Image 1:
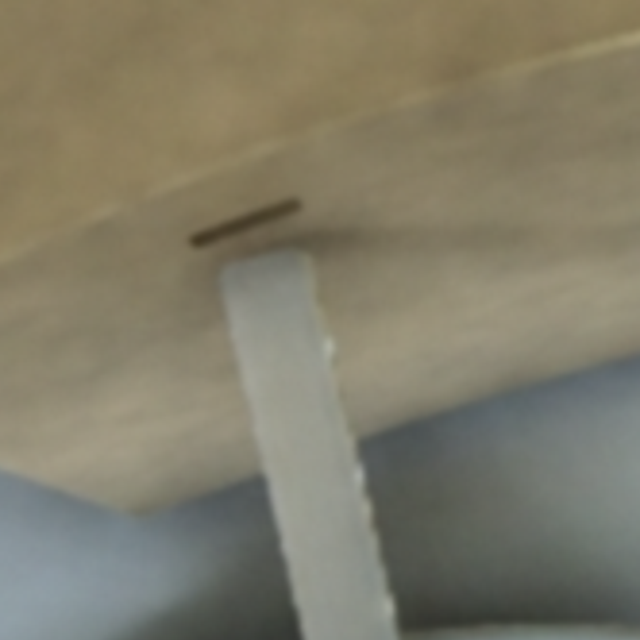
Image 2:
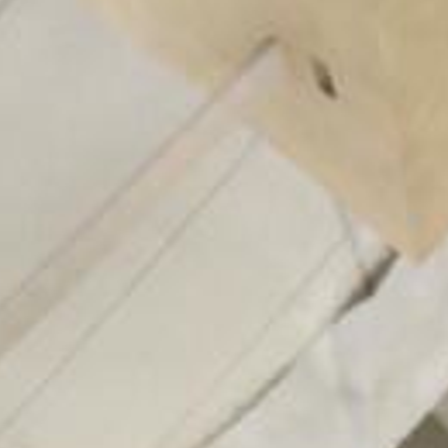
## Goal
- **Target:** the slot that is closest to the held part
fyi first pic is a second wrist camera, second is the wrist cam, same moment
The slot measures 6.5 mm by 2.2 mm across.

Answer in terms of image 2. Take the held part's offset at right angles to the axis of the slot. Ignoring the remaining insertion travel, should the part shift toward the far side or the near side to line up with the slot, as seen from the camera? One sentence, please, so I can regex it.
It should shift toward the near side.
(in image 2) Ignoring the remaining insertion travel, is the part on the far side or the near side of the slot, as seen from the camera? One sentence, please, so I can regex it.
It is on the far side.
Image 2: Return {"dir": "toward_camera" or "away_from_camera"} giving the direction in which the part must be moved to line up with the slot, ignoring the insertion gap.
{"dir": "toward_camera"}
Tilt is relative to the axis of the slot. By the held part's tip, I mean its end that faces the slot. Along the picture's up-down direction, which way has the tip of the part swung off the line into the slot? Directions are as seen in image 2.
Downward
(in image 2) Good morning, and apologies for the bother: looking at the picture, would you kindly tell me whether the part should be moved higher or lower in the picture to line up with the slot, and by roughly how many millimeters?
Lower, by 4.0 mm
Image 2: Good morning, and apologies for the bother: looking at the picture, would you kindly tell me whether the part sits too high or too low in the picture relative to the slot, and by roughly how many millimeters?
Too high, by 4.0 mm
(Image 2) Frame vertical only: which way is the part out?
Toward the top
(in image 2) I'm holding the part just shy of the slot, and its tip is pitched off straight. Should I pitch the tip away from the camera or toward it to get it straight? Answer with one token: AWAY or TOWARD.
TOWARD
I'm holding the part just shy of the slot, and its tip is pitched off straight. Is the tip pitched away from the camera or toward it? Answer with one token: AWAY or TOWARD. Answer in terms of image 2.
AWAY
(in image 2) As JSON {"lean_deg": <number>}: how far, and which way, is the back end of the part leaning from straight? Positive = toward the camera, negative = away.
{"lean_deg": 5}
